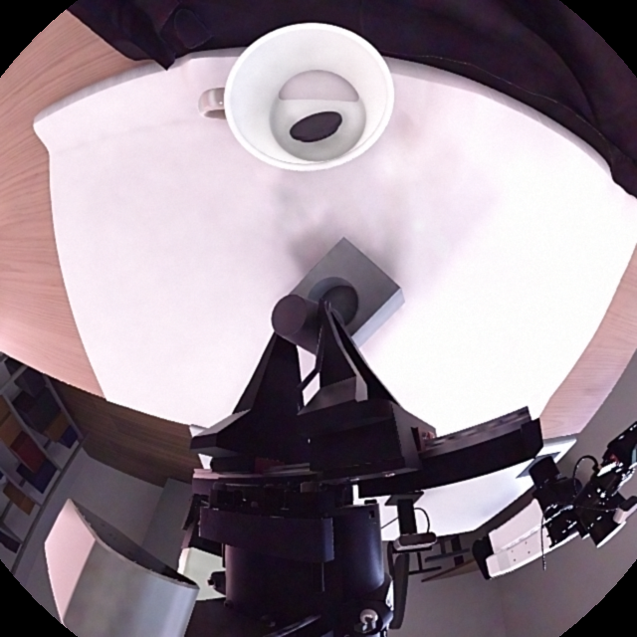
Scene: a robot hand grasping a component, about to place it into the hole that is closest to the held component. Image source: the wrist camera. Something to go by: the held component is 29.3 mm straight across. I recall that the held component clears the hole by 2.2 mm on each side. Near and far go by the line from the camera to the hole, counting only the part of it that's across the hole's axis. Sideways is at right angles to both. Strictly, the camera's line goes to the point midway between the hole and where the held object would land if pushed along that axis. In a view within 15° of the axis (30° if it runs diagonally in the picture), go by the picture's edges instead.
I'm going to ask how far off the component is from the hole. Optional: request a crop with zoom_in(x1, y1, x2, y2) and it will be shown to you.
zoom_in(190, 200, 400, 410)
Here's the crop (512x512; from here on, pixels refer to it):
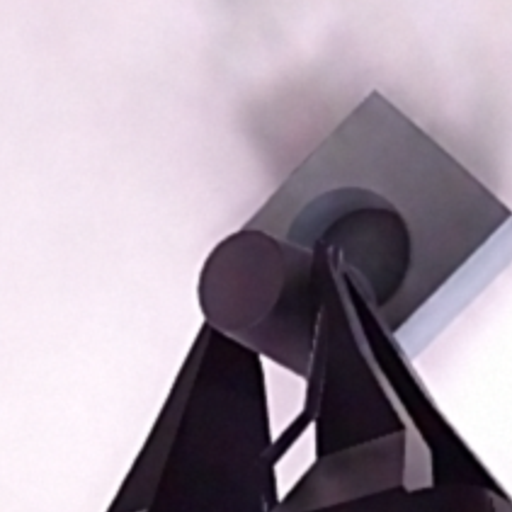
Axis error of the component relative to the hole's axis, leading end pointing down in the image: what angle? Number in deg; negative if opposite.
3.4
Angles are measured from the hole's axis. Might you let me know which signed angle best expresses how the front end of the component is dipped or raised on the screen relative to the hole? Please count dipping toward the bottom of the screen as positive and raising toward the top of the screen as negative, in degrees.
+3.4°
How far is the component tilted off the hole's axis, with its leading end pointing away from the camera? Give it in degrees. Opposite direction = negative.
-11.3
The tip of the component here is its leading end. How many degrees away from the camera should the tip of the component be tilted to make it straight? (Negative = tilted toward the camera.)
11.3°
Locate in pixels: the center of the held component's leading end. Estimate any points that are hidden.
[322, 319]
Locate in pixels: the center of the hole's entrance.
[344, 252]
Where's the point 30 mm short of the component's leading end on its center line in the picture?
[251, 286]
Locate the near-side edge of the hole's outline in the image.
[404, 277]
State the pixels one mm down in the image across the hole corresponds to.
4.0
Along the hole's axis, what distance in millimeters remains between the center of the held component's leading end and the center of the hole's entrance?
5.7 mm
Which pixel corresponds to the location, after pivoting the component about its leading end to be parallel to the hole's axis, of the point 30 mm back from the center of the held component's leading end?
[270, 304]
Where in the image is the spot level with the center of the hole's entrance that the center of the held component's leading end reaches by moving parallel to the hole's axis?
[330, 321]
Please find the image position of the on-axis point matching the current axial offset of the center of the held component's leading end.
[337, 247]
